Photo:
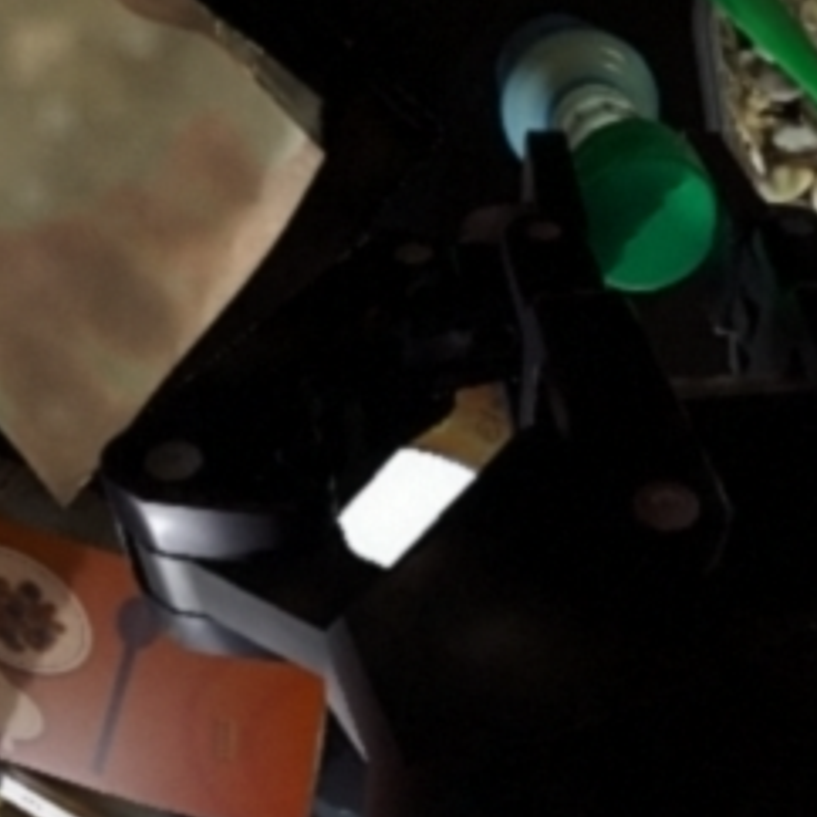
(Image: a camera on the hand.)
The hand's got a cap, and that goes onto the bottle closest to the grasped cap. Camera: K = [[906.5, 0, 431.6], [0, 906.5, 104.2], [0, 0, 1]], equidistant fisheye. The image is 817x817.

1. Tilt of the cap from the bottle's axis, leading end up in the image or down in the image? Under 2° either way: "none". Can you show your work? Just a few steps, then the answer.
Leading end at (629, 183)
10 mm back along its center line: (639, 205)
If it were straight, that would be at (638, 196)
The difference has a component of 8.5 px down in the image
At about 5.67 px/mm, that's 8.5 / 5.67 = 1.5 mm
Its rear end leans asin(1.5 / 10) = 9° that way, so its leading end points up in the image
Answer: Up

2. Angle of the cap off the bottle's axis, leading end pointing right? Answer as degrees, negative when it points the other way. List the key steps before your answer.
Leading end at (629, 183)
10 mm back along its center line: (639, 205)
If it were straight, that would be at (638, 196)
The difference has a component of 1.2 px right
At about 5.73 px/mm, that's 1.2 / 5.73 = 0.2 mm
Its rear end leans asin(0.2 / 10) = 1° that way, so its leading end points left
Answer: -1

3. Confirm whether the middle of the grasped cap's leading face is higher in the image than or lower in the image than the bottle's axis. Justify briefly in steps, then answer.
Leading end at (629, 183), bottle at (611, 152)
Gap along the axis ≈ 44.9 mm
Pushed straight on, it lands at (598, 137)
Its miss has a component of 15.8 px up in the image
Scale that way ≈ 4.27 px/mm
Offset = 15.8 / 4.27 = 3.7 mm
Answer: Higher
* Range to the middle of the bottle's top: 21.0 cm
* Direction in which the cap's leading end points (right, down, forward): [0.03, -0.30, 0.95]
